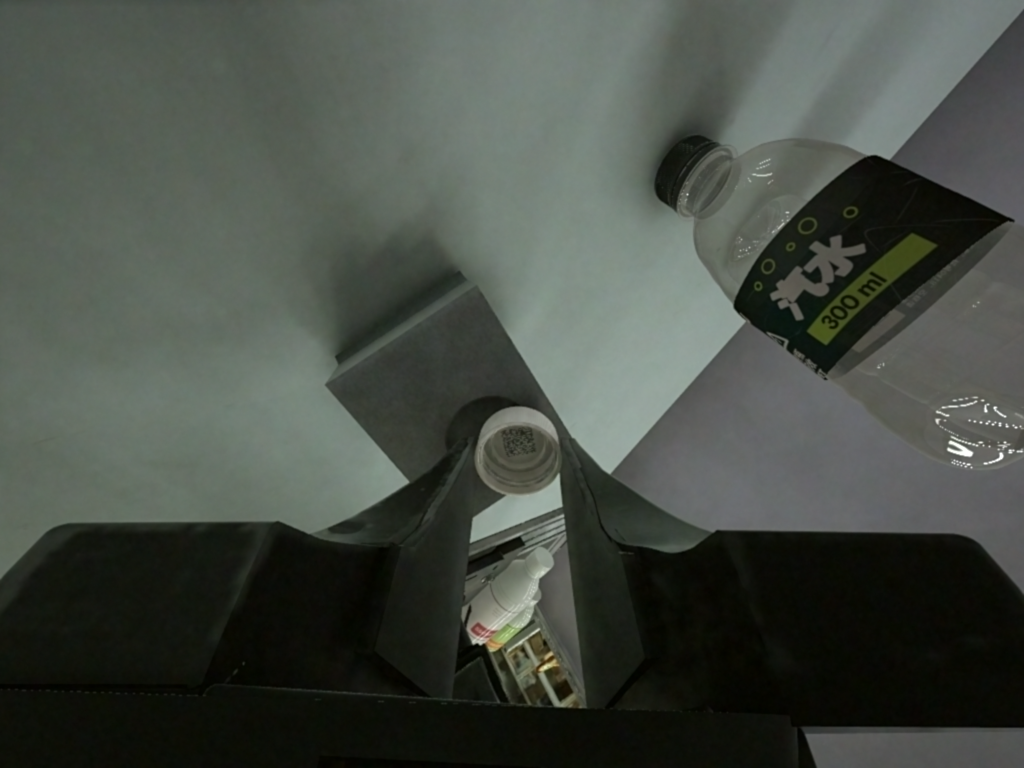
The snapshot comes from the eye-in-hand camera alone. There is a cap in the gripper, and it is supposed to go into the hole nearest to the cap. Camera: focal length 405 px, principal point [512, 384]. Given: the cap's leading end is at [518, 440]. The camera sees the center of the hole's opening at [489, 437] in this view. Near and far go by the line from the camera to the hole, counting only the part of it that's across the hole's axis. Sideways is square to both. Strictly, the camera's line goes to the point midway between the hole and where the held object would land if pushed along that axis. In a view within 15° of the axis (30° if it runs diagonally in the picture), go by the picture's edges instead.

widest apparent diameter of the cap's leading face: 77 px
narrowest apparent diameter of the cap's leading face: 67 px
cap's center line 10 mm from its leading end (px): [518, 454]
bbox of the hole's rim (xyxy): [445, 396, 532, 476]
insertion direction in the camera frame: [-0.22, -0.30, 0.93]
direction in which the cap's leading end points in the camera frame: [0.03, -0.38, 0.93]
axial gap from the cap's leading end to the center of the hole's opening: 4.1 mm
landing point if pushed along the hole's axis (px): [516, 435]
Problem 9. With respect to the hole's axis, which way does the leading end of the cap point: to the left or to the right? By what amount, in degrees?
15° right
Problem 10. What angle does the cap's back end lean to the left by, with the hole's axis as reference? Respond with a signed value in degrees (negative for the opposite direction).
15
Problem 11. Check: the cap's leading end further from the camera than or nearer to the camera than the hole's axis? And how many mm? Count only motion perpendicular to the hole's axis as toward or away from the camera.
4.2 mm further
